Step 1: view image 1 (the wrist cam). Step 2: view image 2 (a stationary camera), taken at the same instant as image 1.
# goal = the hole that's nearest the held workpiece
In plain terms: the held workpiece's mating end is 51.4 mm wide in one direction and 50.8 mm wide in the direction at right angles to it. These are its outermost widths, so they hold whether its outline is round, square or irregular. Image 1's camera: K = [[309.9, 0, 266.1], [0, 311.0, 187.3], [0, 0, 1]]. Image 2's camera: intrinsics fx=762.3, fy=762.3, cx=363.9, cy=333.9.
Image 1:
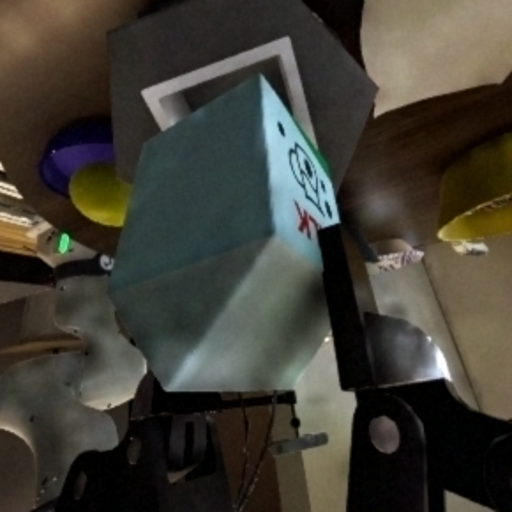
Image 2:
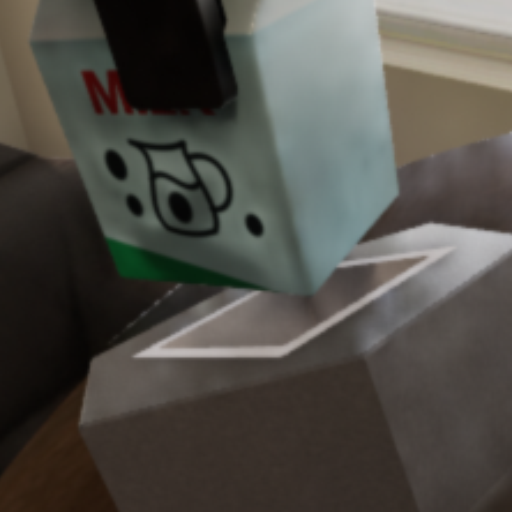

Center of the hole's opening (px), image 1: (240, 135)
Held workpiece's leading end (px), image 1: (241, 152)
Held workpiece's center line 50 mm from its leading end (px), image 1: (243, 281)
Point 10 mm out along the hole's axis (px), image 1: (240, 145)
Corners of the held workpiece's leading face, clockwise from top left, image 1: (142, 140), (260, 69), (327, 162), (229, 203)
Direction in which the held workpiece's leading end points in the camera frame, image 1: [-0.06, -0.81, 0.59]
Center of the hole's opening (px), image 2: (291, 302)
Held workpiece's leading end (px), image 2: (266, 236)
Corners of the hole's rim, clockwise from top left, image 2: (154, 349), (296, 272), (432, 254), (285, 346)
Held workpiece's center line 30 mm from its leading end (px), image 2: (236, 115)
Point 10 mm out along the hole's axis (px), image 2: (277, 265)
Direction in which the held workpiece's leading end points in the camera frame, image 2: [0.15, 0.81, 0.57]
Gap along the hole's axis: 17.4 mm
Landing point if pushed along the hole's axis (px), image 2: (291, 302)
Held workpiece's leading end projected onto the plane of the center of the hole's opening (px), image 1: (241, 133)
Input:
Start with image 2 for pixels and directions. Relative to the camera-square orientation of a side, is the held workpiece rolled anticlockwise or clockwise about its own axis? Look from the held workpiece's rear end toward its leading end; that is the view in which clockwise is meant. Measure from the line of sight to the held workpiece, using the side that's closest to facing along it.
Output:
Clockwise
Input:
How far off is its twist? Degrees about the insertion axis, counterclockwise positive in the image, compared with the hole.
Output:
+14.9
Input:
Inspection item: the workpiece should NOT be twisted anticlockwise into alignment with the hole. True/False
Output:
True
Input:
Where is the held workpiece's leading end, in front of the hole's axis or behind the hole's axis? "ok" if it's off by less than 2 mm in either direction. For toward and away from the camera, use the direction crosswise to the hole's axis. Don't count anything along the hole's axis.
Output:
ok
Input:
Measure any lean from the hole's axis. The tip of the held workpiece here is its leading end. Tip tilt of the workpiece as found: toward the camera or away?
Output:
As found, the tip is tilted 19.1° away from the camera.
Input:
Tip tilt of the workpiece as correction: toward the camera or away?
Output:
As correction, the tip should be tilted 19.1° toward the camera.
